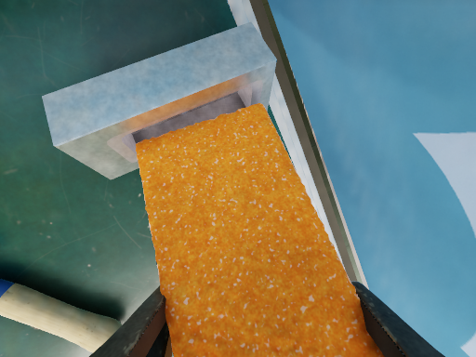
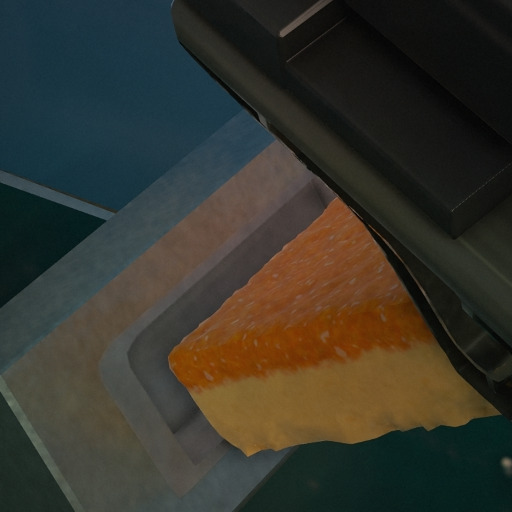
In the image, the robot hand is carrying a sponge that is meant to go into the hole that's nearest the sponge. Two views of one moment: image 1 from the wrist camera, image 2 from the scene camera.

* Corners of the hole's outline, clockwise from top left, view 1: (118, 138), (252, 84), (250, 112), (139, 158)
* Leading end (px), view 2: (320, 289)
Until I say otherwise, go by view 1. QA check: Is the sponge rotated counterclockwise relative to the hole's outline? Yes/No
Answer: Yes
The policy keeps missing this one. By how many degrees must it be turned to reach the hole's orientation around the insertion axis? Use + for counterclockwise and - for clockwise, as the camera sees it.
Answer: -2°
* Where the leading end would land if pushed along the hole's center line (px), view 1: (199, 123)
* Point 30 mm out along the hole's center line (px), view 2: (407, 266)
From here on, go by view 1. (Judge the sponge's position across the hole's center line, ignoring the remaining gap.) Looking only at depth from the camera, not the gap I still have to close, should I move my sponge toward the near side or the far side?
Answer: Toward the near side.
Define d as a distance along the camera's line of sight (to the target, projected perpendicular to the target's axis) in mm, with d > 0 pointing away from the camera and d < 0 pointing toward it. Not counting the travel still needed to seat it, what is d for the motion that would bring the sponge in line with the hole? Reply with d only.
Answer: -2.6
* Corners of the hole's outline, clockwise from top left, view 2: (120, 350), (357, 136), (416, 245), (192, 470)
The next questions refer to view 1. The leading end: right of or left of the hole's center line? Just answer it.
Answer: Right
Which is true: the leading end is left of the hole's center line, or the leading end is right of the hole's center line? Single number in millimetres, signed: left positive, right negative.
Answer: -3.1
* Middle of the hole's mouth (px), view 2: (280, 293)
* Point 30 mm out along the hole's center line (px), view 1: (215, 169)
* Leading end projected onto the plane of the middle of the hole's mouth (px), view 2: (297, 294)
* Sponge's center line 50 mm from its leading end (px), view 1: (231, 217)
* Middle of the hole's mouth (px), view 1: (192, 123)
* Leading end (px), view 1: (203, 132)
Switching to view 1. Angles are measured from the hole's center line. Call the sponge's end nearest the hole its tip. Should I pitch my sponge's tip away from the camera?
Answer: No.
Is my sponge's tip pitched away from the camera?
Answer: Yes.
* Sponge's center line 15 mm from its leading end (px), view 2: (374, 275)
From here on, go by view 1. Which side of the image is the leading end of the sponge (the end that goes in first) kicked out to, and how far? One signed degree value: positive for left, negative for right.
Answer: -6°
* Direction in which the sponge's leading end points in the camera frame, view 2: [-0.57, 0.17, 0.81]
